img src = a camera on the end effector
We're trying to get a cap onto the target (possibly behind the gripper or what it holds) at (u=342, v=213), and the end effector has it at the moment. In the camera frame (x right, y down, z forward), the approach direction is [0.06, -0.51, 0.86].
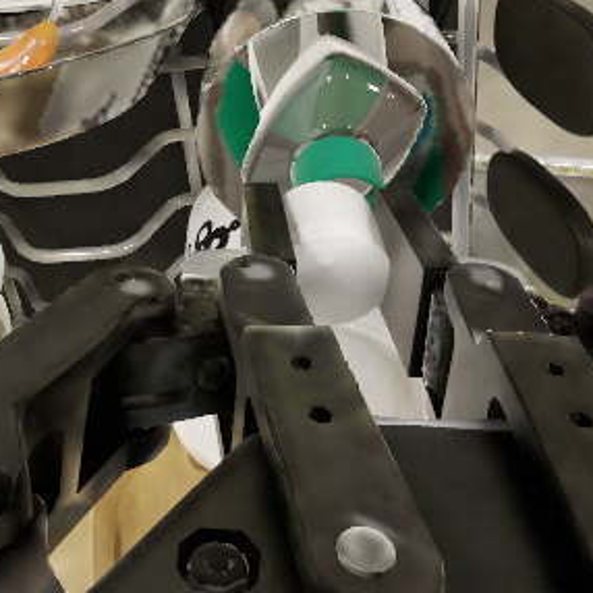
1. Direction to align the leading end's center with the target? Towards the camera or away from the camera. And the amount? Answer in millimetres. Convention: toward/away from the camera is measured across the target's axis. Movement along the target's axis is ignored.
towards, 0.5 mm
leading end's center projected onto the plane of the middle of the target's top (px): (317, 218)
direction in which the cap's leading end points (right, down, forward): [-0.02, -0.49, 0.87]
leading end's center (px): (318, 227)
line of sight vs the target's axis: 36 degrees
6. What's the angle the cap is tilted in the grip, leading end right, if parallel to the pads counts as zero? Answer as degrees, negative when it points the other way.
-1
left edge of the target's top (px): (295, 219)
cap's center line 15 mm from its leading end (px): (330, 272)
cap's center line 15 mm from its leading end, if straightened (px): (324, 273)
